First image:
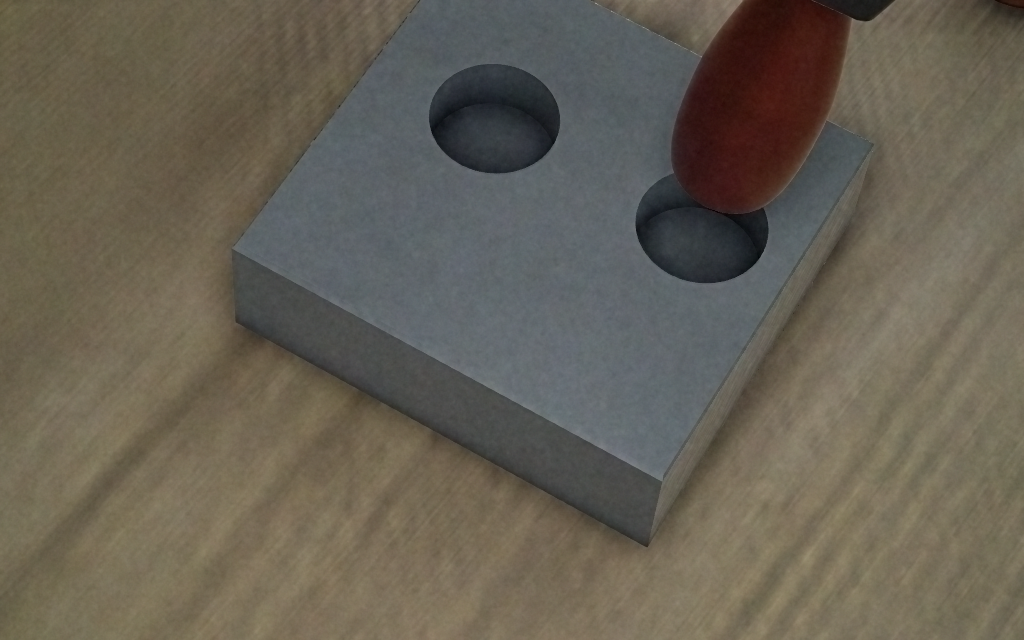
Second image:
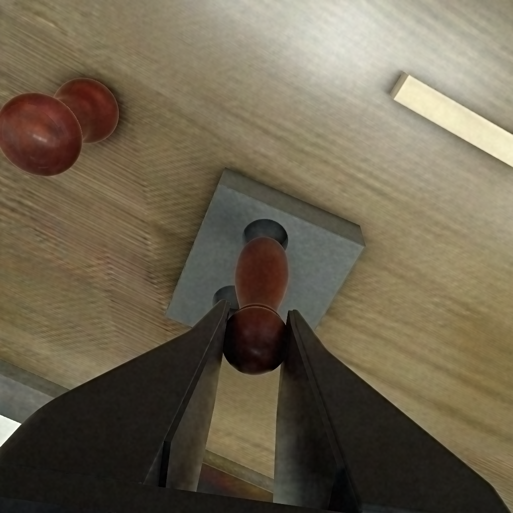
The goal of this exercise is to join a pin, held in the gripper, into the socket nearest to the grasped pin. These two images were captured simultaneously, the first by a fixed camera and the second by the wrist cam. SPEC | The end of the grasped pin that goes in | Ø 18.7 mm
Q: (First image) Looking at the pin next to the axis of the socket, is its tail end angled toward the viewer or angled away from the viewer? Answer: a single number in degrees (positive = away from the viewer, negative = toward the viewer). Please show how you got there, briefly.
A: If it were straight, the pin would be seen about 34° from end-on
It's seen about 34° from end-on
Its tail end leans 34 - 34 = 0°
Answer: 0
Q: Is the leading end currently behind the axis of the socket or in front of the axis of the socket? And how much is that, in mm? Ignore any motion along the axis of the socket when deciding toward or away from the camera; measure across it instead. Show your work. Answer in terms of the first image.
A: The first image: leading end at (726, 164), socket at (702, 225)
The second image: leading end at (263, 256), socket at (264, 240)
Let g be the gap along the axis, d the offset away from the first image's camera, and s the offset to the right in the first image
s ≈ 1.6 mm
In the first image it looks 9.0 mm out along the axis: 0.54 g + 0.84 d = 9.0
In the second image it looks 0.4 mm across the axis (right is positive): -1.0 d - 0.01 s = 0.4
Solving: g = 17.3 mm, d = -0.4 mm
Answer: 0.4 mm in front
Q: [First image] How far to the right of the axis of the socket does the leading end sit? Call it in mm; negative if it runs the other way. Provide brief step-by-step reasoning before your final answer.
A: Leading end at (726, 164), socket at (702, 225)
Gap along the axis ≈ 17.5 mm
Pushed straight in, it lands at (712, 230)
Its miss has a component of 10.9 px to the right
Scale that way ≈ 6.89 px/mm
Offset = 10.9 / 6.89 = 1.6 mm
Answer: 1.6
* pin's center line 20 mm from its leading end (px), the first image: (763, 89)
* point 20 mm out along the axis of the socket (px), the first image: (718, 150)
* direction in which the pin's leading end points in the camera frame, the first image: [-0.18, 0.46, 0.87]
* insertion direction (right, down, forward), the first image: [-0.06, 0.50, 0.87]
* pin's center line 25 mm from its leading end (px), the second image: (261, 281)
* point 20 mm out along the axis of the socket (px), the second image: (261, 263)
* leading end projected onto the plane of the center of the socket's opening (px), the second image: (266, 237)
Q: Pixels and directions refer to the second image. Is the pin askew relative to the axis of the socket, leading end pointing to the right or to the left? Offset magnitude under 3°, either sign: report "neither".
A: neither
